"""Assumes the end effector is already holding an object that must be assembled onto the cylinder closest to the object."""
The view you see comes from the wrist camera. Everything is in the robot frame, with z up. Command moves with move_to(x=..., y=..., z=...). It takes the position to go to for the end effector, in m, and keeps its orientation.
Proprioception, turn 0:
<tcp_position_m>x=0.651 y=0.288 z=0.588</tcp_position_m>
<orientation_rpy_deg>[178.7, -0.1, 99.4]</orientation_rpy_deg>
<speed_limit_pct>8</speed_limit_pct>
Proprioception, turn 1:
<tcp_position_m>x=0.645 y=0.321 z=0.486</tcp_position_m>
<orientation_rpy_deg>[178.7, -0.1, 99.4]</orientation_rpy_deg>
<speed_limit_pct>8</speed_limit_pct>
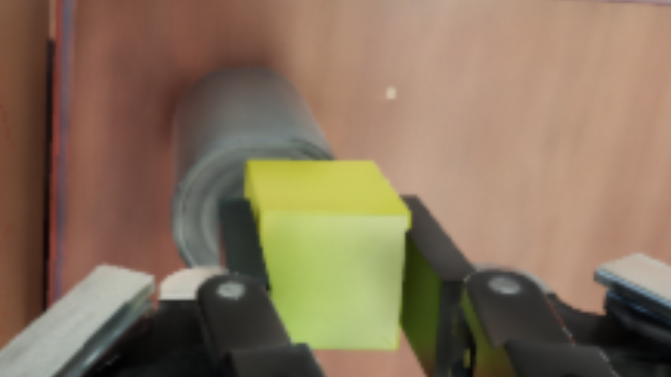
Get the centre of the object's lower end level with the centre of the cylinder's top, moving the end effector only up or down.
move_to(x=0.645, y=0.321, z=0.485)
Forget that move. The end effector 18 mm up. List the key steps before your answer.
Now at x=0.645 y=0.321 z=0.486
Move by x=0.000 y=0.000 z=0.018
x: 0.645 + 0.000 = 0.645
y: 0.321 + 0.000 = 0.321
z: 0.486 + 0.018 = 0.504
Final answer: move_to(x=0.645, y=0.321, z=0.504)
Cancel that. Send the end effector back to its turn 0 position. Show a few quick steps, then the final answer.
Now at x=0.645 y=0.321 z=0.486
Move by x=0.006 y=-0.033 z=0.102
x: 0.645 + 0.006 = 0.651
y: 0.321 - 0.033 = 0.288
z: 0.486 + 0.102 = 0.588
Final answer: move_to(x=0.651, y=0.288, z=0.588)
